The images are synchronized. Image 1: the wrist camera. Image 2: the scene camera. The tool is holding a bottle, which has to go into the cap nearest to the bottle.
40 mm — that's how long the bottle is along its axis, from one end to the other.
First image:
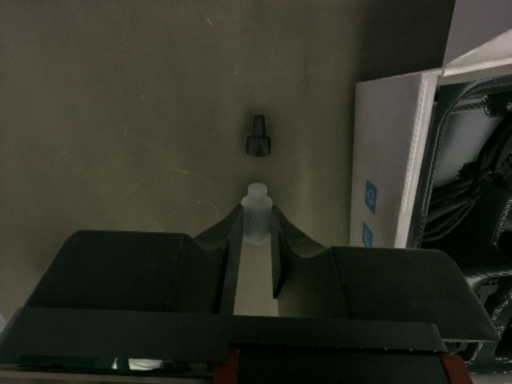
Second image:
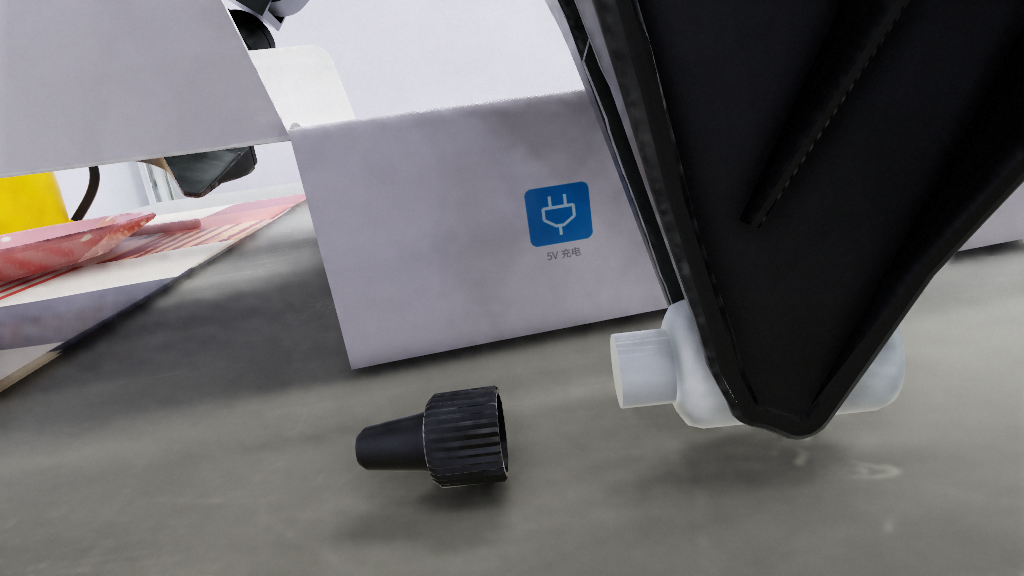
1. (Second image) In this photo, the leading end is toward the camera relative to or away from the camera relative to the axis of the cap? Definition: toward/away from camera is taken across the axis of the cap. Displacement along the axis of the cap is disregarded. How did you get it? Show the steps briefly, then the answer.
The second image: leading end at x=616, y=371, cap at x=502, y=431
The first image: leading end at x=257, y=186, cap at x=258, y=153
Let g be the gap along the axis, d the offset away from the second image's camera, and s the offset downward in the second image
s ≈ -7.3 mm
In the second image it looks 19.1 mm out along the axis: 1.0 g + 0.09 d = 19.1
In the first image it looks 0.4 mm across the axis (right is positive): 0.9 d - 0.45 s = 0.4
Solving: g = 19.4 mm, d = -3.2 mm
Answer: Toward

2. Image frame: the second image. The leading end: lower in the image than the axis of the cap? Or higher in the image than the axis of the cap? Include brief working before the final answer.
Leading end at x=616, y=371, cap at x=502, y=431
Gap along the axis ≈ 19.5 mm
Pushed straight in, it lands at x=495, y=386
Its miss has a component of 46.1 px up in the image
Scale that way ≈ 6.27 px/mm
Offset = 46.1 / 6.27 = 7.4 mm
Answer: Higher

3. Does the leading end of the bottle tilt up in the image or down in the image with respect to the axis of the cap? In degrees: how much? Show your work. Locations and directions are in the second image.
Leading end at x=616, y=371
10 mm back along its center line: x=679, y=364
If it were straight, that would be at x=679, y=363
The difference has a component of 1.0 px down in the image
At about 6.37 px/mm, that's 1.0 / 6.37 = 0.2 mm
Its rear end leans asin(0.2 / 10) = 1° that way, so its leading end points up in the image
Answer: 1° up
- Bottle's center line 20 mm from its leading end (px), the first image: x=256, y=213
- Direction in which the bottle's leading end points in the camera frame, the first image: [0.03, -0.90, -0.44]
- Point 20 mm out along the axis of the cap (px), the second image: x=624, y=416
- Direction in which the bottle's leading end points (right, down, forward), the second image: [-0.99, 0.12, 0.05]
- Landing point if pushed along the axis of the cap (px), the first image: x=258, y=157

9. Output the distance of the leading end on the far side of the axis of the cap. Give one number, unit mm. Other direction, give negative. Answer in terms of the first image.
-8.0

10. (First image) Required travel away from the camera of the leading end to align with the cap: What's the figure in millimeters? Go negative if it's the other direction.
8.0
